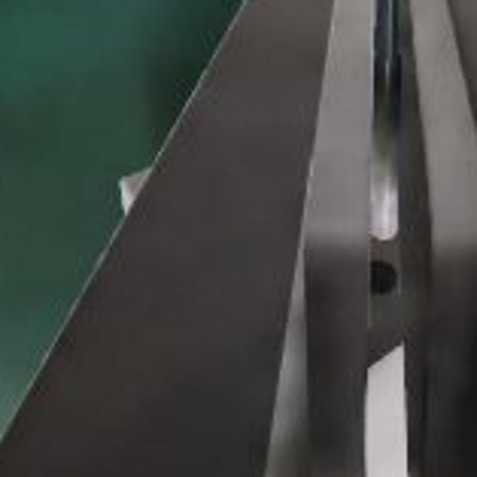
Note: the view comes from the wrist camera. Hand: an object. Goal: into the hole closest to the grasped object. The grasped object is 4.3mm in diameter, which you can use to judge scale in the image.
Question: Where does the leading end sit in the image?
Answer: (383, 231)
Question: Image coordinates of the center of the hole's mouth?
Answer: (378, 277)
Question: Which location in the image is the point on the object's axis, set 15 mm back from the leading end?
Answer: (385, 112)
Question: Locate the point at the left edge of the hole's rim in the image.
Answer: (357, 275)
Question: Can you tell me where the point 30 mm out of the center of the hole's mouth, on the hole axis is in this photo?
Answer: (386, 83)
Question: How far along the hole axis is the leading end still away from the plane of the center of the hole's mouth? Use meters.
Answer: 0.016 m
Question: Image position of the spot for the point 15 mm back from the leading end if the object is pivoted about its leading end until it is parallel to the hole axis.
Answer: (388, 118)
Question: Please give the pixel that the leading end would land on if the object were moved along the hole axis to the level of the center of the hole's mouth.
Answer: (378, 335)
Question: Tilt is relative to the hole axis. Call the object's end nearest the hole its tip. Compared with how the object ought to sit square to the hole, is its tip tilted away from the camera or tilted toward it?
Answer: Toward it
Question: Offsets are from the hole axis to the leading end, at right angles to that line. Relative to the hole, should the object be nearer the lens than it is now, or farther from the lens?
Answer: Farther
